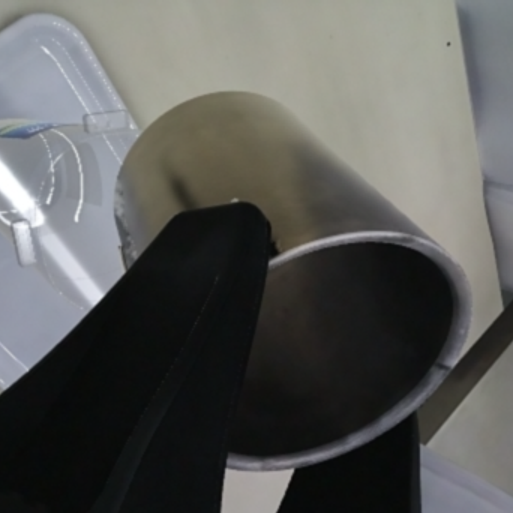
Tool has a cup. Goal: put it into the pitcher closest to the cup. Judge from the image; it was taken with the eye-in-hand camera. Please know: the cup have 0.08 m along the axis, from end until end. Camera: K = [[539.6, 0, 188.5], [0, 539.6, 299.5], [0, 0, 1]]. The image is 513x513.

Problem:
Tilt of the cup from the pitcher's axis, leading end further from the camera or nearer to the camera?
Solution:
further
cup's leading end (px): (219, 198)
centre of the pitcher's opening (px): (129, 225)
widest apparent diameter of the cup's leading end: 216 px
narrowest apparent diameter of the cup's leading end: 183 px
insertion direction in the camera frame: [-0.54, -0.32, 0.78]
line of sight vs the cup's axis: 32.6 degrees
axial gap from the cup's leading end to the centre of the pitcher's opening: 55 mm
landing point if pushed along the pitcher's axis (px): (139, 175)
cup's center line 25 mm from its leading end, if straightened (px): (269, 213)
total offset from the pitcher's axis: 21 mm
